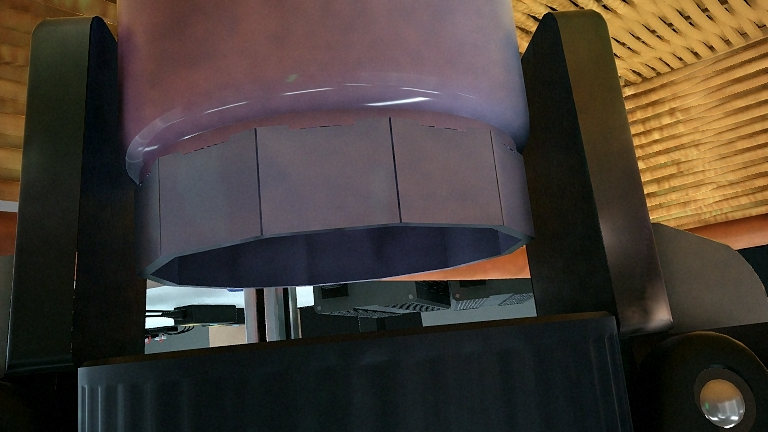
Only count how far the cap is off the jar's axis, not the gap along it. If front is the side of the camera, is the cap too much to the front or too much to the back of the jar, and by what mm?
Too much to the front, 8 mm.
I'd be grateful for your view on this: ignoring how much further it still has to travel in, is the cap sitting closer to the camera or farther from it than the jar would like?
closer
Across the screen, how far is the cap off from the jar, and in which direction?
1 mm to the right
